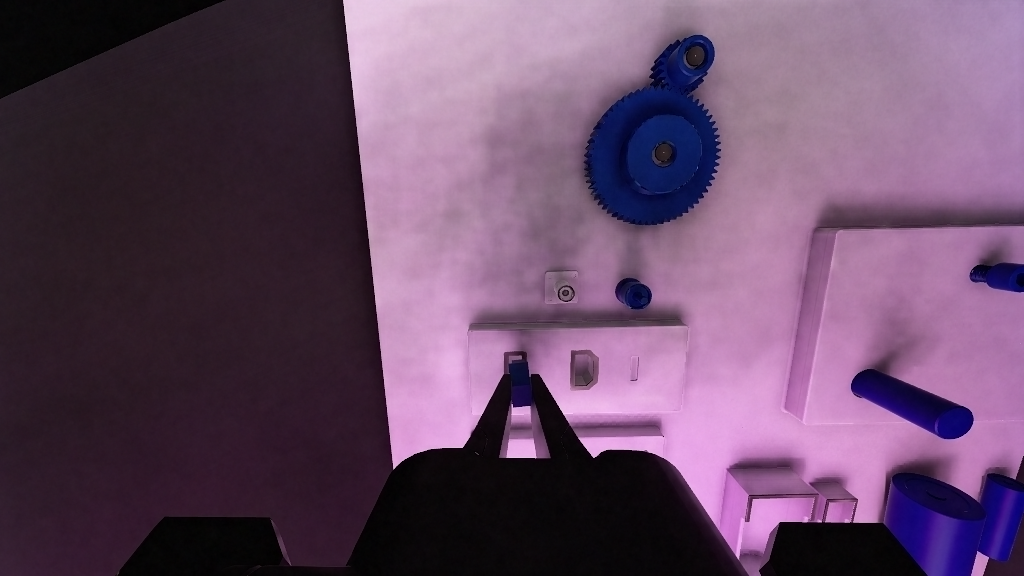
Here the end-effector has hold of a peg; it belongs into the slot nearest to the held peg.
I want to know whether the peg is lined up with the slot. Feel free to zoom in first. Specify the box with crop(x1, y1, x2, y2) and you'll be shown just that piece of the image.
crop(480, 320, 580, 420)
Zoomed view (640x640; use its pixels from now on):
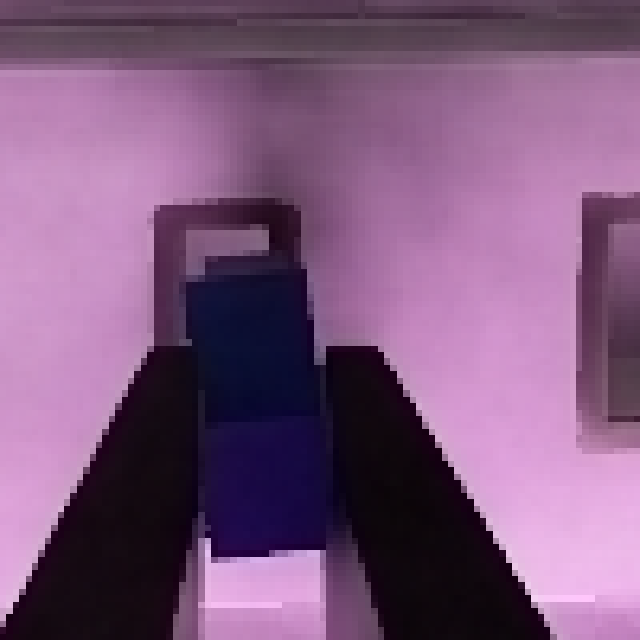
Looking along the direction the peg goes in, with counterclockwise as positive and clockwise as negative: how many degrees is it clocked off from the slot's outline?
6°
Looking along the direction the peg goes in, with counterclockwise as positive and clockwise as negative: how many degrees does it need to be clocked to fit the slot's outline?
-6°
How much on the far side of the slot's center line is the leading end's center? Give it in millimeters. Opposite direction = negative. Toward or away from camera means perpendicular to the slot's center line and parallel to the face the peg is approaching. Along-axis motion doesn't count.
-0.3
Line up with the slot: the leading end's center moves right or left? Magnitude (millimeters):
Left, 2.2 mm
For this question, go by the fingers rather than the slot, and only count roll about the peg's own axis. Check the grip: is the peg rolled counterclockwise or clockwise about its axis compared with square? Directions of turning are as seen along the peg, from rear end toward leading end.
Counterclockwise
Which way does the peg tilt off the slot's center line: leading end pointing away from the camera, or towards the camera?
Away
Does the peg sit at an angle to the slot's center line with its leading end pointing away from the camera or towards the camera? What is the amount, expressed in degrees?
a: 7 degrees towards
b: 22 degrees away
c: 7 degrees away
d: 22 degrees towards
c
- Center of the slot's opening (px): (227, 335)
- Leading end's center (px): (256, 363)
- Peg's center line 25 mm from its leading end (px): (266, 485)
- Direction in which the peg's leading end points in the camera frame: [-0.01, -0.08, 1.00]
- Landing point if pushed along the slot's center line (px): (254, 331)
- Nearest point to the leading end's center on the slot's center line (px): (228, 367)
